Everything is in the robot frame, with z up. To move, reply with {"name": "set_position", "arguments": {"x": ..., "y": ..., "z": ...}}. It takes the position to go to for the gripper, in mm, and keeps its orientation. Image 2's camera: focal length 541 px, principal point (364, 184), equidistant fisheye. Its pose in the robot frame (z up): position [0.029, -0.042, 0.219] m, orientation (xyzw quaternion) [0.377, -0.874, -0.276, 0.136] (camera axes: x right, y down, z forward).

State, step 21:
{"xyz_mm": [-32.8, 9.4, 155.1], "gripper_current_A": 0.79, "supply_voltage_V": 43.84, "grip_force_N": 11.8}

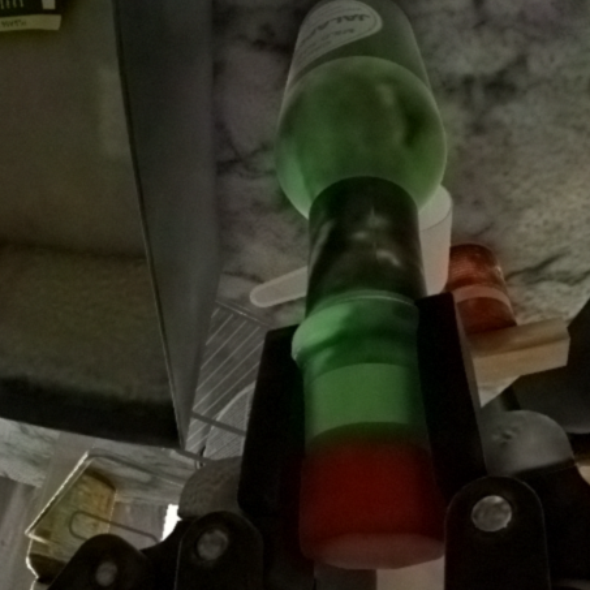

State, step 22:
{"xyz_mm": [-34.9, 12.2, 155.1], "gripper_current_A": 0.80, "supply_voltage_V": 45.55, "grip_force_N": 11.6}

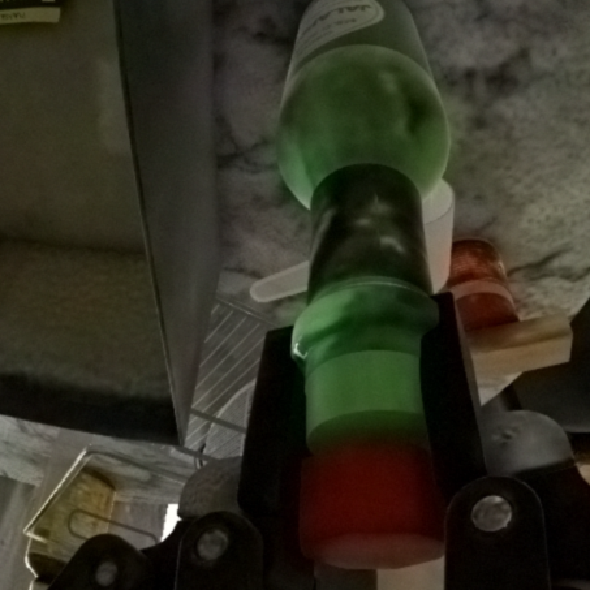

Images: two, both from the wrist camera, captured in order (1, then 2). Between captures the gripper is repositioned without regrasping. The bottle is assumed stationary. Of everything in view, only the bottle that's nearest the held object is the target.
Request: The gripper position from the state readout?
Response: [-34.9, 12.2, 155.1]

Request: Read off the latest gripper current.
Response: 0.80 A

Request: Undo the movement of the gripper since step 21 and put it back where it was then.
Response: {"name": "set_position", "arguments": {"x": -32.8, "y": 9.4, "z": 155.1}}

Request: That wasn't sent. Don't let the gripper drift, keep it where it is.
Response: {"name": "set_position", "arguments": {"x": -34.9, "y": 12.2, "z": 155.1}}
